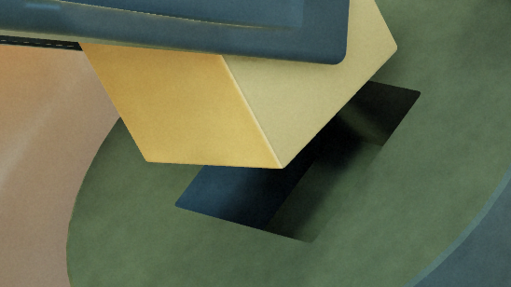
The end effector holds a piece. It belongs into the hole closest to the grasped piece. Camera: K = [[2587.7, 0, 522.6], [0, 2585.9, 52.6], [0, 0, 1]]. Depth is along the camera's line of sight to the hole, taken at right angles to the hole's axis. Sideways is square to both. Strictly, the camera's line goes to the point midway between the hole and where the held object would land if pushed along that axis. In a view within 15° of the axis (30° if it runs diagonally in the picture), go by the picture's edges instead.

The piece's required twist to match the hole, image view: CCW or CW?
CW

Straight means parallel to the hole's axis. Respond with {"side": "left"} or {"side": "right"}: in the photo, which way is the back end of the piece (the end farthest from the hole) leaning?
{"side": "right"}

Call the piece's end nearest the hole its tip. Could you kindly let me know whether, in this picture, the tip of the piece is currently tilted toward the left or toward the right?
The tip is tilted toward the left.

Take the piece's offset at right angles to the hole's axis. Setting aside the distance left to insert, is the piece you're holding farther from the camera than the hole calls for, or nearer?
Nearer

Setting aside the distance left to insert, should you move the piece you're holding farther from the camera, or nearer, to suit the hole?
Farther

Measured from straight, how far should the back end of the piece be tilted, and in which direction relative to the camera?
11°, toward the camera

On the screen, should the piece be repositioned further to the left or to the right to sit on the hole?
It should be repositioned further to the left.

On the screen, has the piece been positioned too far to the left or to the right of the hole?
It has been positioned too far to the right.

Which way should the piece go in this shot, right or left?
It should go left.
